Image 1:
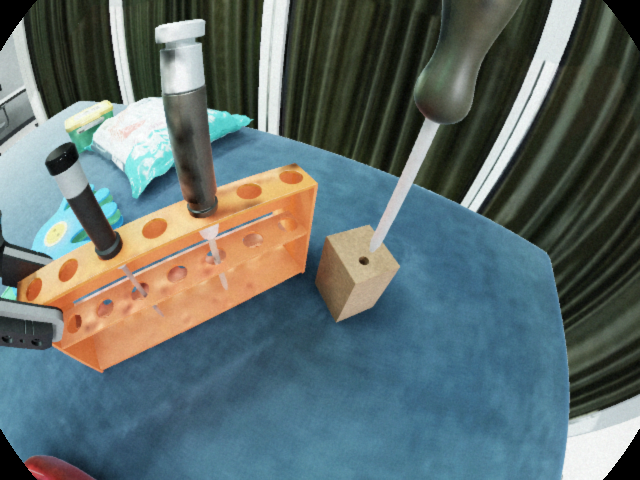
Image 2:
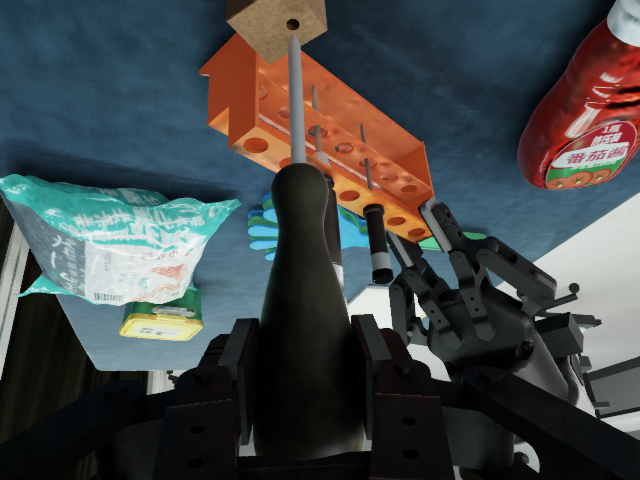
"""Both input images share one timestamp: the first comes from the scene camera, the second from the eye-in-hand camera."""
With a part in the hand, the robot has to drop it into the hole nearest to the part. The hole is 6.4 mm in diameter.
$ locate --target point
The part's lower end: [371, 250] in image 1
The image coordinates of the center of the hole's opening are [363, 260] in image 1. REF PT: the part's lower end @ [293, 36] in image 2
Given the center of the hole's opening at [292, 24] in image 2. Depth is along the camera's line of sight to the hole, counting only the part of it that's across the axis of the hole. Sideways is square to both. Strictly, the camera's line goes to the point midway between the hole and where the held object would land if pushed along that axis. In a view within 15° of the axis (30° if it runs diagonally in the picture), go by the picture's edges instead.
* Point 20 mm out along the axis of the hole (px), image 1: [374, 238]

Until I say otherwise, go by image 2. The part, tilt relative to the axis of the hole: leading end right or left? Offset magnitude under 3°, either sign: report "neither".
neither
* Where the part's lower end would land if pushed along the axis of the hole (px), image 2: [292, 21]
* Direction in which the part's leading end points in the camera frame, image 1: [-0.17, 0.65, 0.74]

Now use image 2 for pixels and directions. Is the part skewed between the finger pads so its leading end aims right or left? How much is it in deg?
Left, 1°
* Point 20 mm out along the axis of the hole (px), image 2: [294, 54]
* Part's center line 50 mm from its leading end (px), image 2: [296, 117]
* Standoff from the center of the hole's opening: 10.1 mm
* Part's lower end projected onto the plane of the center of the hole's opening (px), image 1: [366, 261]
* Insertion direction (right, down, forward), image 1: [-0.14, 0.64, 0.75]

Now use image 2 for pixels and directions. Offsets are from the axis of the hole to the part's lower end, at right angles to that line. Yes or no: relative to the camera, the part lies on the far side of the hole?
No

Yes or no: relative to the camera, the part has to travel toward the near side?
No

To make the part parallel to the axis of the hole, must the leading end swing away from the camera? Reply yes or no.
No

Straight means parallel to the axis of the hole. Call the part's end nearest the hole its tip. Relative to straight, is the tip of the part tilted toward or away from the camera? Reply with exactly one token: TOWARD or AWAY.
AWAY
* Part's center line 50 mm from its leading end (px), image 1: [408, 176]
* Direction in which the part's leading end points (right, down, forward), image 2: [-0.05, -0.87, 0.49]
